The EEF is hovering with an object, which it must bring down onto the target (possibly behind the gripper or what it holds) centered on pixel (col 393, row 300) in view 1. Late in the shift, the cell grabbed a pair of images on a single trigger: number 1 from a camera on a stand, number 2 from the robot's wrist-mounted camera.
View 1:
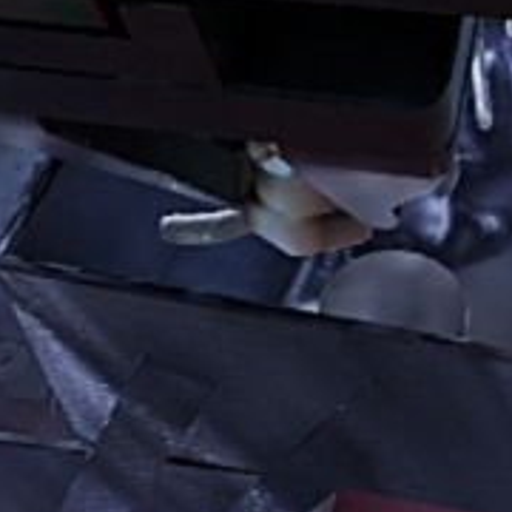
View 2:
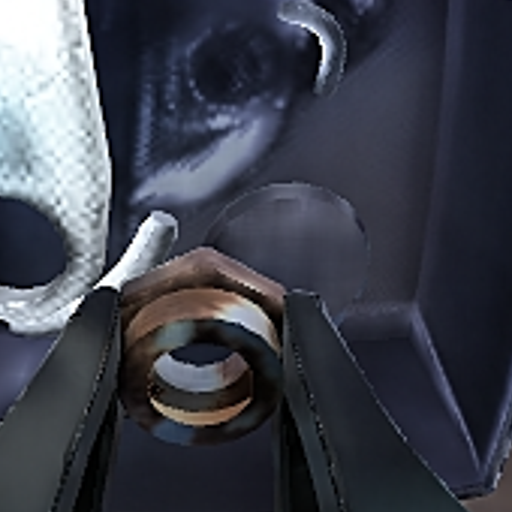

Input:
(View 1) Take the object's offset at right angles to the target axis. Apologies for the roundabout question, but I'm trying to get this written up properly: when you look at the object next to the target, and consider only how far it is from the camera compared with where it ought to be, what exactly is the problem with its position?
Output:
It's too far from the camera

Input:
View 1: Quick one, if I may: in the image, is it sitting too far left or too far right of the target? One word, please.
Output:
left

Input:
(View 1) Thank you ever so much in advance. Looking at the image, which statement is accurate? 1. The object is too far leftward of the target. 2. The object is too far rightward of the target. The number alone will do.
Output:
1

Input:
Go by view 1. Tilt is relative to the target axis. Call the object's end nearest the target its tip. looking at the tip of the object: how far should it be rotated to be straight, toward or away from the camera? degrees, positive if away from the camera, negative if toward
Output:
+5°

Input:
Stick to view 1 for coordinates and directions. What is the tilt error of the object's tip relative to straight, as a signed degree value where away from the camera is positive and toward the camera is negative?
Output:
-5°
